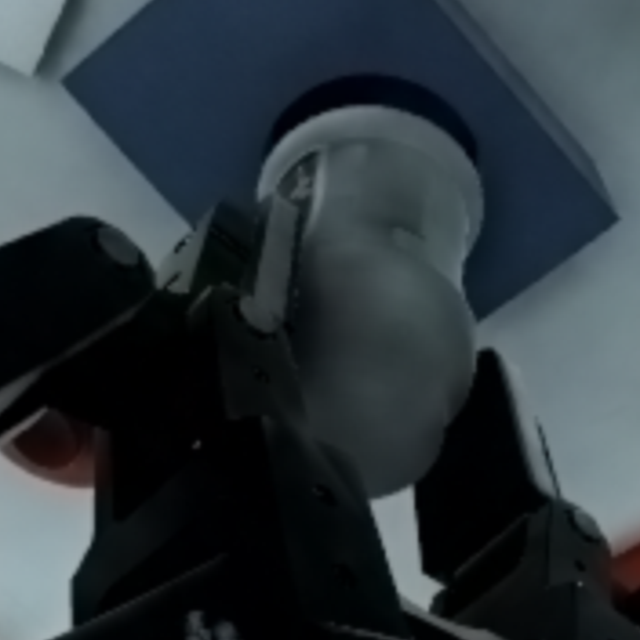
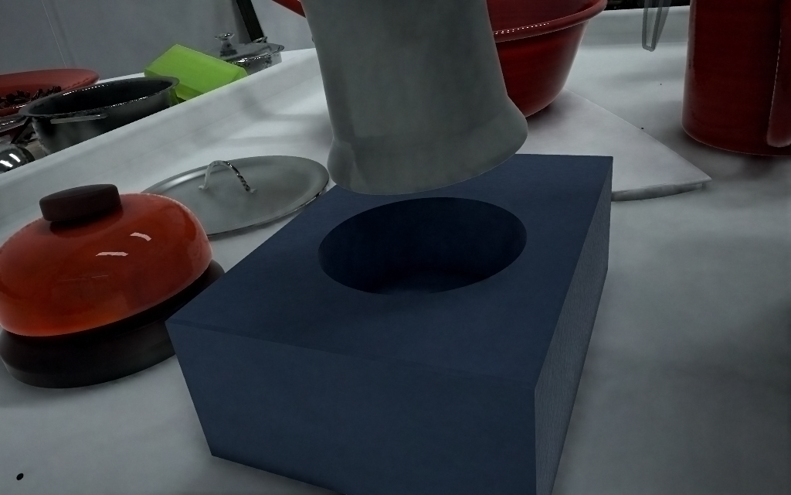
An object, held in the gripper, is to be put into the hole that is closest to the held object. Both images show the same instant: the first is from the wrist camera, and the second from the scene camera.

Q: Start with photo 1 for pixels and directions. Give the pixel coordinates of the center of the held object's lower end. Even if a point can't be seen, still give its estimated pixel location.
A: (369, 204)
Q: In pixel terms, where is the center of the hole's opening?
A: (370, 180)
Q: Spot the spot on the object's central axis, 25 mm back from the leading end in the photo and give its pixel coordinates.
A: (362, 273)
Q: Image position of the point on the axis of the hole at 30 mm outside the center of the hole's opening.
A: (363, 238)
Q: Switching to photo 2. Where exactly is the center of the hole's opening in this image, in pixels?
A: (420, 239)
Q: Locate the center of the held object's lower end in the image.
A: (426, 149)
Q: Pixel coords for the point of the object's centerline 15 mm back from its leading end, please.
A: (412, 84)
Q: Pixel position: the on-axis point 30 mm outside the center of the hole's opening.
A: (406, 115)
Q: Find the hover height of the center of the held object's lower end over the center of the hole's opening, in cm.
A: 2.15
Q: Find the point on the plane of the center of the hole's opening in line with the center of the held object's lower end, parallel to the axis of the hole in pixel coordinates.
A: (435, 235)
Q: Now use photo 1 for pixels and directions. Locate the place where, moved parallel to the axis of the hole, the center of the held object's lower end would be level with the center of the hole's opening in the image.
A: (374, 165)
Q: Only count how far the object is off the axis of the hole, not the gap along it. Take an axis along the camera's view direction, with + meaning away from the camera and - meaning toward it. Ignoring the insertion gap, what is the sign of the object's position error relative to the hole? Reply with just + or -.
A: -
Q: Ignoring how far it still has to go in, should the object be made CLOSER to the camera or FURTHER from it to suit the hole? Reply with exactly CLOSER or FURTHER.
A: FURTHER
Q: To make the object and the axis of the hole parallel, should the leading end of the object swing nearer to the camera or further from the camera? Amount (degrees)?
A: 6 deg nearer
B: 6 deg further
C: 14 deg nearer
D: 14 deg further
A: B
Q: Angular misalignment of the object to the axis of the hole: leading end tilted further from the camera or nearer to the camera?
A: Nearer
